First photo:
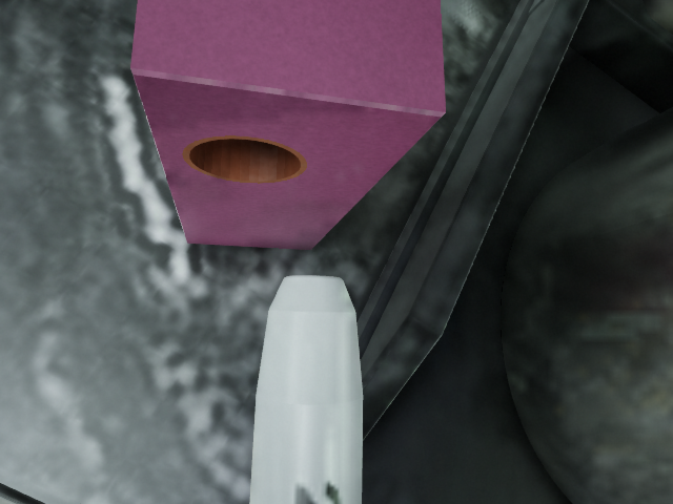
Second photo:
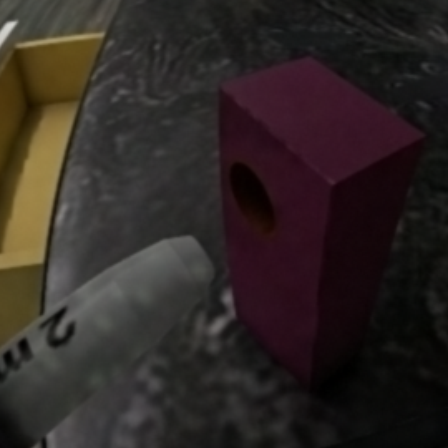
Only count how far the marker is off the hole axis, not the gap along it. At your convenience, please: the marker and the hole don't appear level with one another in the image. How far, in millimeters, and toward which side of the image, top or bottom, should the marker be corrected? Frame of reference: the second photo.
Toward the top, 6.0 mm
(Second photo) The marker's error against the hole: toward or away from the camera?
Toward
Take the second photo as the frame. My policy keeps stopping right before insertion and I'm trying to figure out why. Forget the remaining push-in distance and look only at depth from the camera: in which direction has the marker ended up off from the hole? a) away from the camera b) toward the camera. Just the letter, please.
b
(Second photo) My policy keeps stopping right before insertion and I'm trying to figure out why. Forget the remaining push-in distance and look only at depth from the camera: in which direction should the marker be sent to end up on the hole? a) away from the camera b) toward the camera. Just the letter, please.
a
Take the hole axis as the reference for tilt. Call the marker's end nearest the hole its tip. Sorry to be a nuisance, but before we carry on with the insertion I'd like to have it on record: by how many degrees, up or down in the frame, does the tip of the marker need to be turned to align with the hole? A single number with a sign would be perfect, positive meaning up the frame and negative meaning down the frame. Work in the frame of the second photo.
-4°
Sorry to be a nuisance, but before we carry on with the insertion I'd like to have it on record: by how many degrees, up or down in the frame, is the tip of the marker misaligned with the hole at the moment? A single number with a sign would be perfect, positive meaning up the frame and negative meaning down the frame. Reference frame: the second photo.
+4°
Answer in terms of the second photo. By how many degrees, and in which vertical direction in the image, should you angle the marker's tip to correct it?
4° down
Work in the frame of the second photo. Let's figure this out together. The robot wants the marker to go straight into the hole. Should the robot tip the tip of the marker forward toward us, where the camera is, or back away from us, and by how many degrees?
Back away from us, 3 degrees.
